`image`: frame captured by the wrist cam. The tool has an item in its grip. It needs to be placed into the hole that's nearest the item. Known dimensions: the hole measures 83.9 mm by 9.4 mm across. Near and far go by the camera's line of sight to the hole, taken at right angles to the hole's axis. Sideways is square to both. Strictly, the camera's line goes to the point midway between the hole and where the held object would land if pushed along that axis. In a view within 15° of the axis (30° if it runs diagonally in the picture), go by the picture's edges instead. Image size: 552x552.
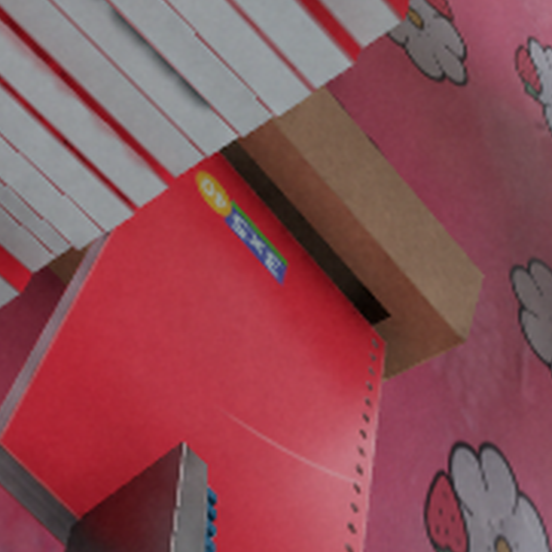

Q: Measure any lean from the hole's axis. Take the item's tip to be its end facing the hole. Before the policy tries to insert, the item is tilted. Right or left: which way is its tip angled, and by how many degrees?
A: Left, 5.1 degrees

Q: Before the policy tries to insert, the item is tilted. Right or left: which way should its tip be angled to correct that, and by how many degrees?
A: Right, 5.1 degrees

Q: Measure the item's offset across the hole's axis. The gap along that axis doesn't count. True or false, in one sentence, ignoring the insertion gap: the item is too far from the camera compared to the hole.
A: True, it is too far from the camera.

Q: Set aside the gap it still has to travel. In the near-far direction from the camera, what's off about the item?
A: It's too far from the camera.

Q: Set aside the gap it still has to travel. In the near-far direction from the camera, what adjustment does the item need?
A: Move it nearer the camera.

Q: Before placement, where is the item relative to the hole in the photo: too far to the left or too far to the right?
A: It's too far to the right.

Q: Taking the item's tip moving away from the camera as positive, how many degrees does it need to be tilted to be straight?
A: -8.8°
